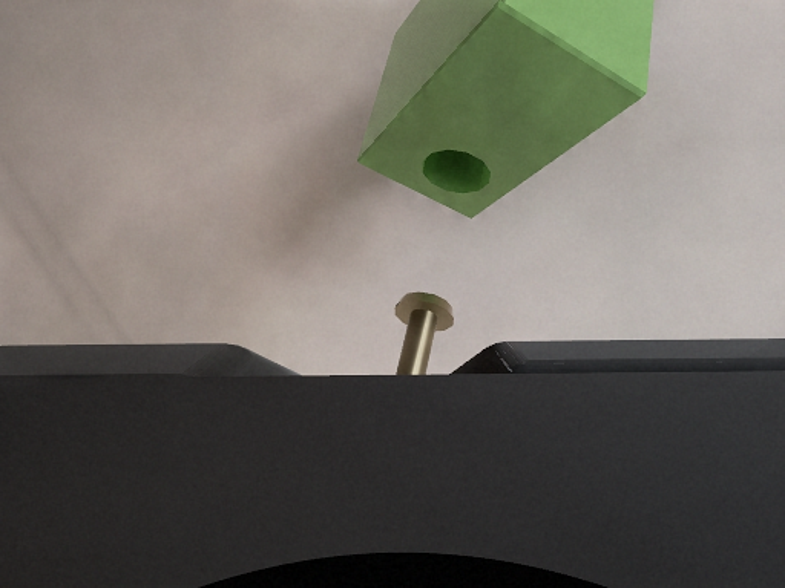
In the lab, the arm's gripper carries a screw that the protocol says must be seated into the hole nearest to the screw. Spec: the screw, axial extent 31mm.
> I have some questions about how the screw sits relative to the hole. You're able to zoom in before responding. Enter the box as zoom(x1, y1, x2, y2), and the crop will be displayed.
zoom(290, 80, 680, 470)
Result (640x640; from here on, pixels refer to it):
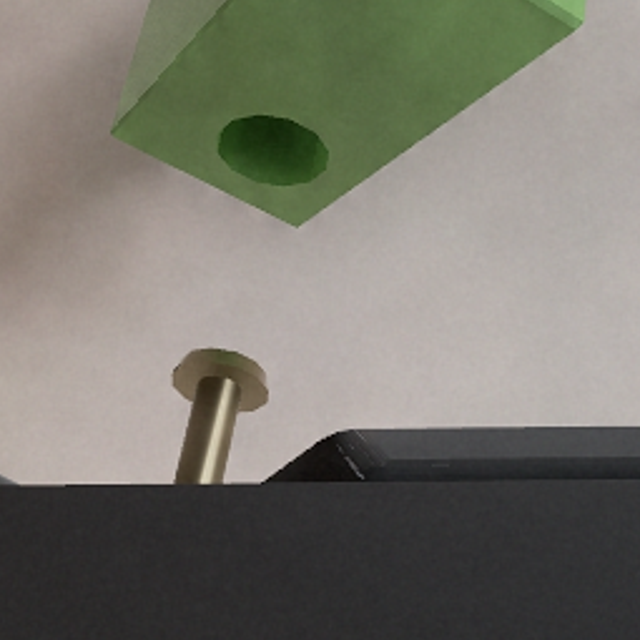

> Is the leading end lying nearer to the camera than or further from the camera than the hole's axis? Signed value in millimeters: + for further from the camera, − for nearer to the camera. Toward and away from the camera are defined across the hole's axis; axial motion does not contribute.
-2

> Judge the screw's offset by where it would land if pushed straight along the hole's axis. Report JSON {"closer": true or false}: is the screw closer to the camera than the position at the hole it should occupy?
{"closer": true}
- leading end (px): (225, 363)
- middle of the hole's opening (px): (272, 152)
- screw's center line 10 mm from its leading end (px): (206, 448)
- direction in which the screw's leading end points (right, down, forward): [0.22, -0.84, 0.50]
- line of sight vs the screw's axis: 60°
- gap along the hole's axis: 29 mm
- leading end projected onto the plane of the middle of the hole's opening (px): (273, 143)
